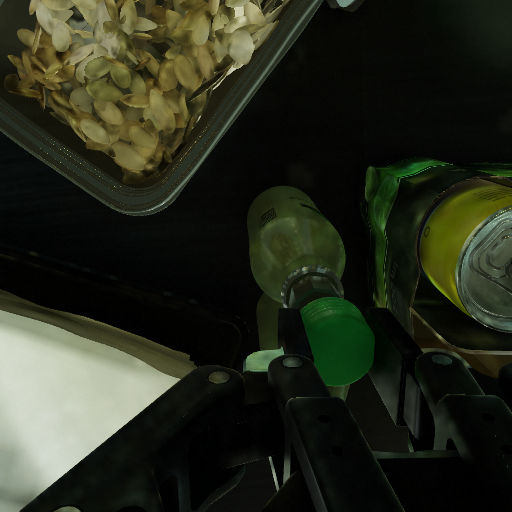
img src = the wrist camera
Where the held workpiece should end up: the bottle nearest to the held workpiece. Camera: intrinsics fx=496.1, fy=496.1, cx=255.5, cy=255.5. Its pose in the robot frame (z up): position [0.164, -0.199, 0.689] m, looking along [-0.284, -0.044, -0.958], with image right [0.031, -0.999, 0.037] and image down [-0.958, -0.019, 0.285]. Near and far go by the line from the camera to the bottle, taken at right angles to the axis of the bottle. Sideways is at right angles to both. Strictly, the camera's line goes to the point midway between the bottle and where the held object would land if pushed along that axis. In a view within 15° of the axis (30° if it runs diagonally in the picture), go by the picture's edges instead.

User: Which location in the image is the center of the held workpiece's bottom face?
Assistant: (327, 330)

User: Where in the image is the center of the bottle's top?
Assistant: (319, 312)

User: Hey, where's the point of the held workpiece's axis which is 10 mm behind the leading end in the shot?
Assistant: (333, 341)

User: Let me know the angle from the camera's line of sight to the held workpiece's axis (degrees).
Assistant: 25

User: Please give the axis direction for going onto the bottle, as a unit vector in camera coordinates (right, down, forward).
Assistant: [-0.04, -0.29, 0.96]

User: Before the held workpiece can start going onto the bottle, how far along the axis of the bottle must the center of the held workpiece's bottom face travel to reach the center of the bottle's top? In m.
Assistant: 0.012 m

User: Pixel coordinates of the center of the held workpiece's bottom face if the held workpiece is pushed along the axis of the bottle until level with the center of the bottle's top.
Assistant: (322, 316)

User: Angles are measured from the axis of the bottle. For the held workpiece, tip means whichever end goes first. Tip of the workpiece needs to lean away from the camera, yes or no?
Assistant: No

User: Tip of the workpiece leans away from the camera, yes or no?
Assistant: Yes

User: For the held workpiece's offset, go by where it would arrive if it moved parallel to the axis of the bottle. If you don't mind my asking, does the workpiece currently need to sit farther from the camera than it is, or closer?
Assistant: closer

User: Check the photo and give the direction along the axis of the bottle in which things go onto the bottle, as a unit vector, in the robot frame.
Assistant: [0.00, 0.00, -1.00]

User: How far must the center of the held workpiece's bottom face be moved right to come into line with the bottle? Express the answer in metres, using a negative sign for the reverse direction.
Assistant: -0.001

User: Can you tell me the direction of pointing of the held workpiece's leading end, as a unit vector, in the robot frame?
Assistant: [-0.04, 0.00, -1.00]

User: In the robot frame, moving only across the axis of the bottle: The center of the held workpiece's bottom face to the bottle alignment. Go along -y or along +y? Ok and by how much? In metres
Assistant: 0.001 m +y

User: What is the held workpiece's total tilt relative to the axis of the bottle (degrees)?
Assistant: 2

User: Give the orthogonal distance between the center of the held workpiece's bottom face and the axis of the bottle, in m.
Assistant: 0.002
